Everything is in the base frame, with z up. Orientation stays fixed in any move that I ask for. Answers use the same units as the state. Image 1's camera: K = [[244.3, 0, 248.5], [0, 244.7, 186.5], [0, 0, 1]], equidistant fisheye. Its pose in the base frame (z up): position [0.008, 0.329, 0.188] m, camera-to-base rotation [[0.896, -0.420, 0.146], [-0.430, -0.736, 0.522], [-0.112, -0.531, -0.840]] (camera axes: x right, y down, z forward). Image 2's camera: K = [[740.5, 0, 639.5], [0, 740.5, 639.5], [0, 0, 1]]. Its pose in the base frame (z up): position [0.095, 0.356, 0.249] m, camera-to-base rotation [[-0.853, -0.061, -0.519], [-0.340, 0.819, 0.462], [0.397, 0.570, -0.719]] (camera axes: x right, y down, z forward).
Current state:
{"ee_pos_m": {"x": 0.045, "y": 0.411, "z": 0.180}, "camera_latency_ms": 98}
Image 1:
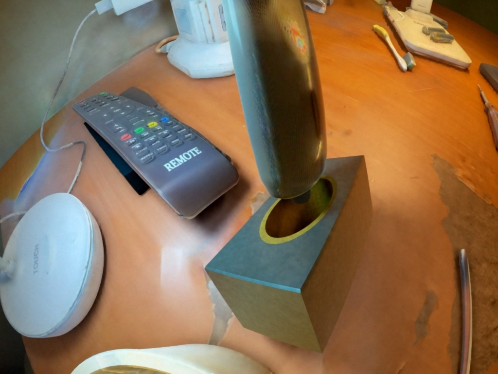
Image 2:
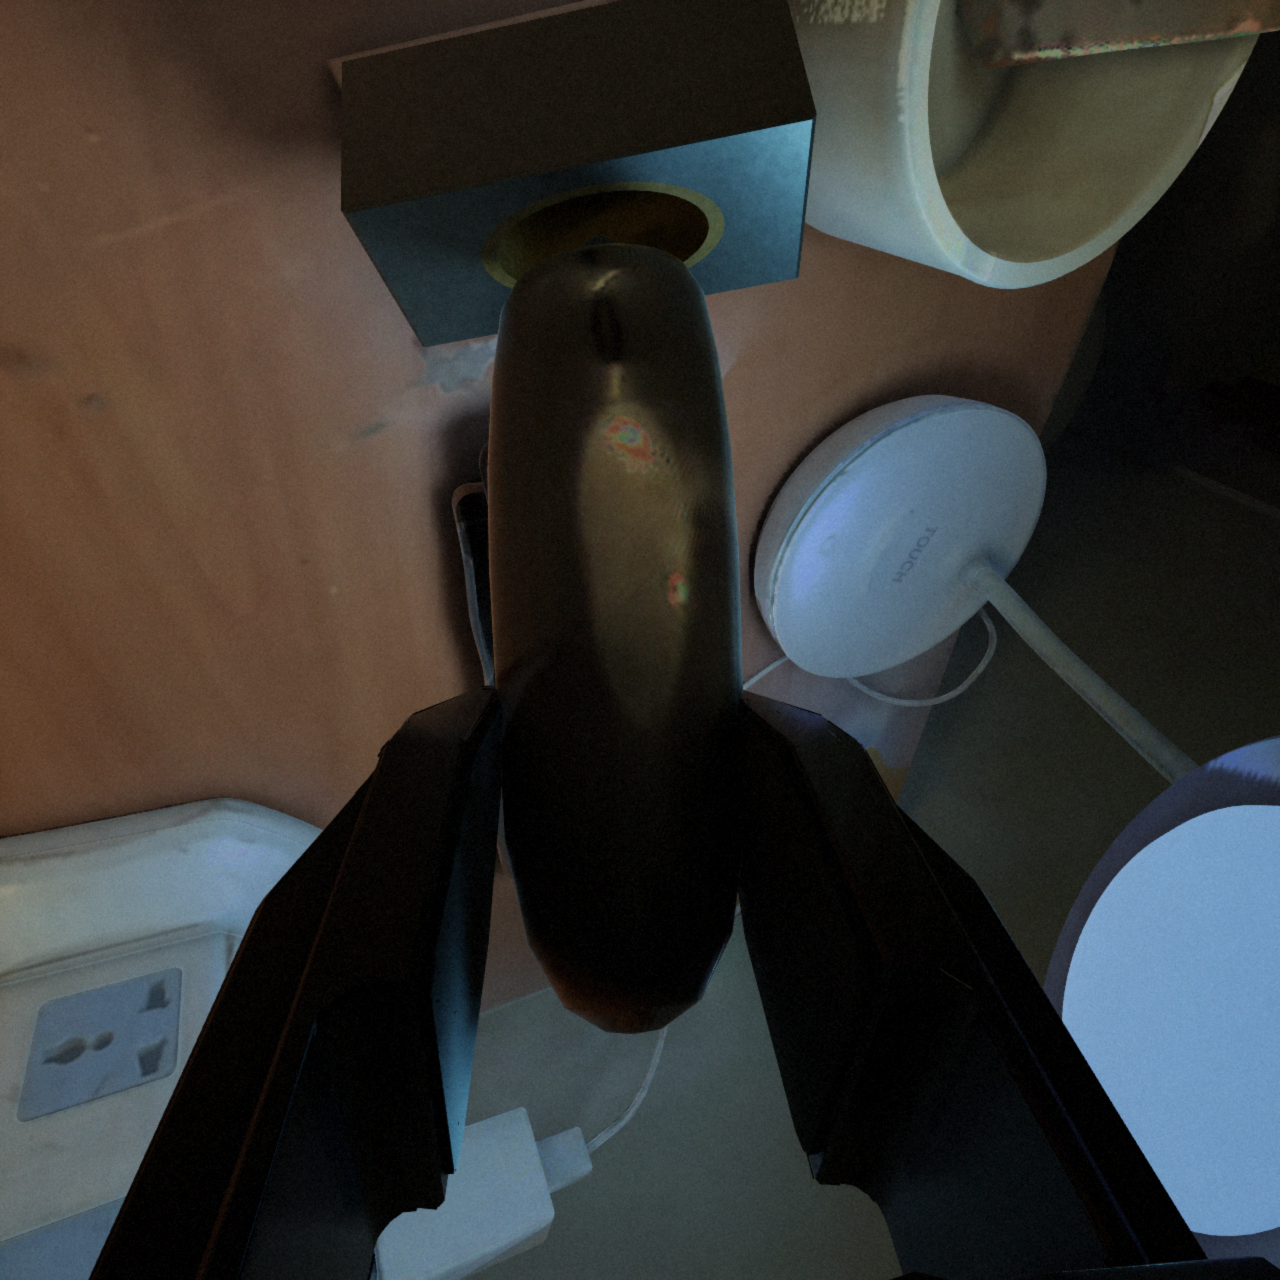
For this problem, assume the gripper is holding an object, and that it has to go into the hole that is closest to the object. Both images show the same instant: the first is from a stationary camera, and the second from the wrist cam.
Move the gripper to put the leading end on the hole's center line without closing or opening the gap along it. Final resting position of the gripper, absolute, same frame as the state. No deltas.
{"x": 0.044, "y": 0.411, "z": 0.180}
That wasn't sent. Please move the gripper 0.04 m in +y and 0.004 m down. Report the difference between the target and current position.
{"x": 0.000, "y": 0.040, "z": -0.004}
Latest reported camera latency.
98 ms
